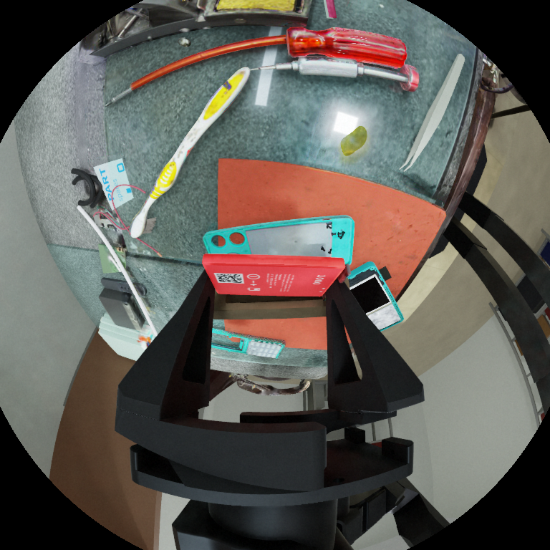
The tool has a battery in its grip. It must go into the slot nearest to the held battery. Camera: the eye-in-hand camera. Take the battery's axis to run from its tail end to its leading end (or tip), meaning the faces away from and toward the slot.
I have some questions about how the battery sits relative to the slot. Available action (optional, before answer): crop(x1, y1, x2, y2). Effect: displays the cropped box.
crop(200, 200, 380, 380)
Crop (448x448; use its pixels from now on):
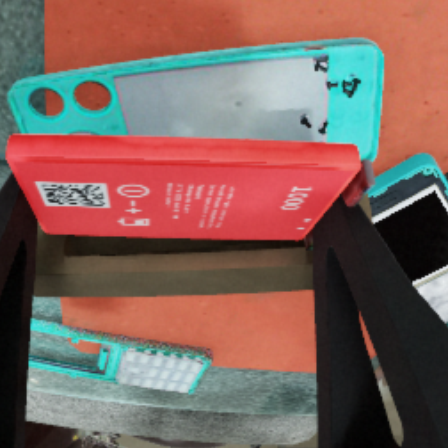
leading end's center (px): [180, 230]
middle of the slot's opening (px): [186, 236]
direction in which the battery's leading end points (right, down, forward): [-0.07, 0.42, 0.91]
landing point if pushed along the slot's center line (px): [186, 246]

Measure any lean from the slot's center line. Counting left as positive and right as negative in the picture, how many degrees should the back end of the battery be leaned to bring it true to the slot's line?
9.6°

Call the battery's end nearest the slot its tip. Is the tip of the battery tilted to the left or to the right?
The tip is tilted to the left.

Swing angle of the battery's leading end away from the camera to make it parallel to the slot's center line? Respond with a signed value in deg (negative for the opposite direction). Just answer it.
-11.8

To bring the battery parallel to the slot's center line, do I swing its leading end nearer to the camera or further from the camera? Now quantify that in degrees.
nearer, 11.8°

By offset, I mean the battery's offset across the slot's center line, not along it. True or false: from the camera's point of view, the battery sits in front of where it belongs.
True

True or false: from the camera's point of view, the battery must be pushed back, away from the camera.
True
